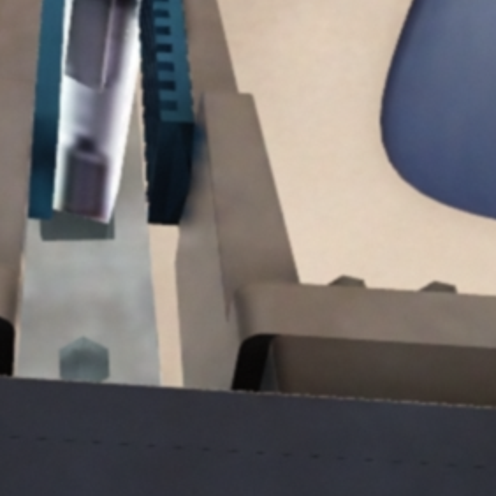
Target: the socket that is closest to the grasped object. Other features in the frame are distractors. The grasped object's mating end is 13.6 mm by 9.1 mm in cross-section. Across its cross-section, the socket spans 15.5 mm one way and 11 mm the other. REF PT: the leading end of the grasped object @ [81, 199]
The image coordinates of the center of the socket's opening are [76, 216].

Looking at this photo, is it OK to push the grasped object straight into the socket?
Not yet. Turn the grasped object 17° counterclockwise, as seen from its tail end. Then push it straight in.
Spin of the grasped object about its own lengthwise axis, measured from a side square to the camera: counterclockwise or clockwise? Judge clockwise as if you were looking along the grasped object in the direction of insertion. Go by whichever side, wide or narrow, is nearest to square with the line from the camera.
Clockwise
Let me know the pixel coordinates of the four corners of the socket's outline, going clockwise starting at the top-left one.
[38, 193], [112, 192], [115, 239], [40, 241]
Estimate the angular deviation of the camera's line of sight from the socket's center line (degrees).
28°
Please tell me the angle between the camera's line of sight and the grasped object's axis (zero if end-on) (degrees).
28°
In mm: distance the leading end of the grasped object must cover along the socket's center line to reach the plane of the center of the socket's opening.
6.8 mm
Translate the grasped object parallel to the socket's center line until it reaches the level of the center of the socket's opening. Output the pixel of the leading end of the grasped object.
[79, 214]
